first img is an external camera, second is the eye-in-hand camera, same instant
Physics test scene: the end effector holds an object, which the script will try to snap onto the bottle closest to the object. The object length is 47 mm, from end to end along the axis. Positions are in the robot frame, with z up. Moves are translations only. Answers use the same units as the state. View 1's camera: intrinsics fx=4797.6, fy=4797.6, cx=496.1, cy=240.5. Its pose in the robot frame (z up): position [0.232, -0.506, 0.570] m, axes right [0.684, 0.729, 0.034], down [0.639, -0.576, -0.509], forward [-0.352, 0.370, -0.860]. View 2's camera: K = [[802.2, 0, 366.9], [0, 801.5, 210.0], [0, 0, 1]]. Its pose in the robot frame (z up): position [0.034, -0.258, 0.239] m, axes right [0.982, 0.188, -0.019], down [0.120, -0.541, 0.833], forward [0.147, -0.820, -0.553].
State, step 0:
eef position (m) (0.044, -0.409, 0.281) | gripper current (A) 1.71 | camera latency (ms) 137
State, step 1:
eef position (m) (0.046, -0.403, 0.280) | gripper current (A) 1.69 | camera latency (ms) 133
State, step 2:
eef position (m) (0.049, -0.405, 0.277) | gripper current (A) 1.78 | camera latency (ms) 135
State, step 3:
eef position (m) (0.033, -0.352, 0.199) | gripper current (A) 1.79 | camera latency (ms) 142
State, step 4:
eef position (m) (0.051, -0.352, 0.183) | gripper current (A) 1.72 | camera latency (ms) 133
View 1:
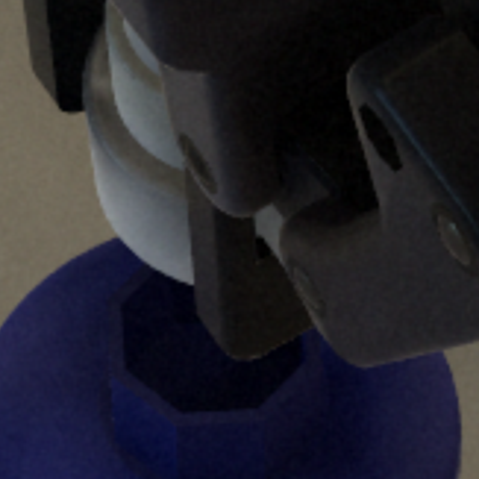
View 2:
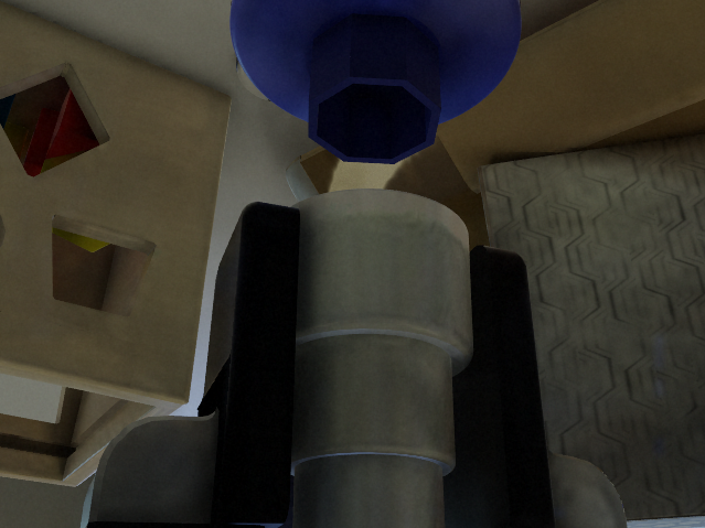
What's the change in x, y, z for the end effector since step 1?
(0.005, 0.051, -0.097)

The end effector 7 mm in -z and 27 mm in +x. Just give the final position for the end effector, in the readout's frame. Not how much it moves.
(0.078, -0.352, 0.176)

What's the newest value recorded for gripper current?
1.72 A
